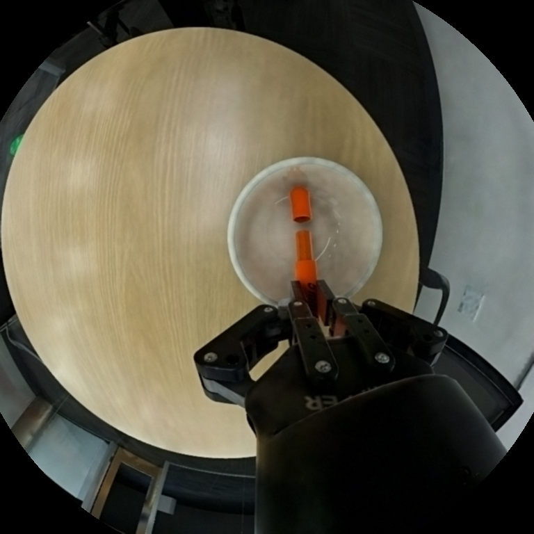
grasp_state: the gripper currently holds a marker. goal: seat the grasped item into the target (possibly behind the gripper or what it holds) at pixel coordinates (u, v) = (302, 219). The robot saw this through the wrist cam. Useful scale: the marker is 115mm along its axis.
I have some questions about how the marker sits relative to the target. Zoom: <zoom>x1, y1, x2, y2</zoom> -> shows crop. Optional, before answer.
<zoom>250, 200, 350, 300</zoom>
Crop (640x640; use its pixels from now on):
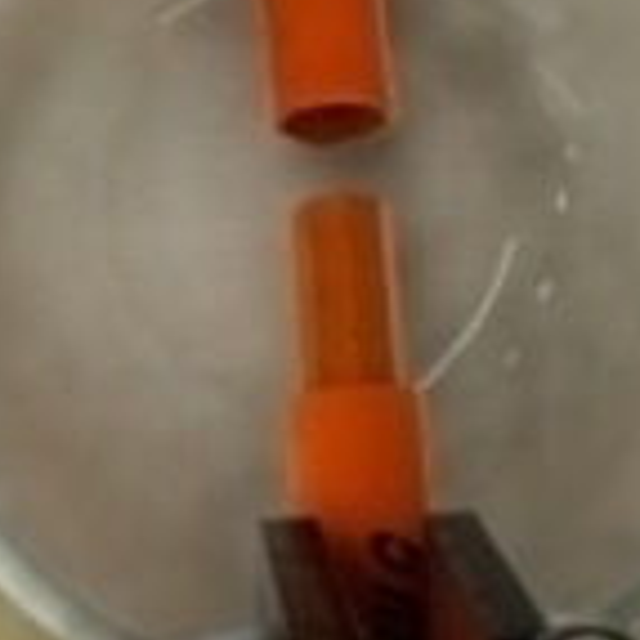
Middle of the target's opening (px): (333, 123)
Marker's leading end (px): (340, 212)
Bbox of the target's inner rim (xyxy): [281, 102, 386, 142]
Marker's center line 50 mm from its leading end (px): (366, 576)
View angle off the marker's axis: 67.5°
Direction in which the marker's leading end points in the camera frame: [-0.02, -0.97, 0.24]
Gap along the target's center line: 13.0 mm

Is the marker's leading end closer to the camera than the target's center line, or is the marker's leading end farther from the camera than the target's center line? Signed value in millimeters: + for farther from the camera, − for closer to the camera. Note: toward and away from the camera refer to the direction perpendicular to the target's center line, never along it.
0.5
